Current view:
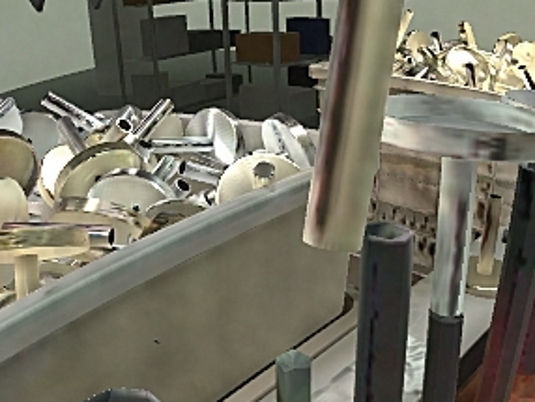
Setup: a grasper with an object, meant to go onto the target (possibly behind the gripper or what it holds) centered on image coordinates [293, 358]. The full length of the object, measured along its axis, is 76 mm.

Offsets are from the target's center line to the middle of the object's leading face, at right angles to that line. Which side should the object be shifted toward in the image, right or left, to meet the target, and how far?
Left, 8.2 mm

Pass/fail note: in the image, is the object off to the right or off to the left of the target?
Off to the right

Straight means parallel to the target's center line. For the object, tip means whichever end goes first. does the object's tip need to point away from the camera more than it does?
yes

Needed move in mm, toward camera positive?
3.0 mm

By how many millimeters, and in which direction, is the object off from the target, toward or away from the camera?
3.0 mm away from the camera

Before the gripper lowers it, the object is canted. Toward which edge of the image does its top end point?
Right

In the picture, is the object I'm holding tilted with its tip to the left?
Yes
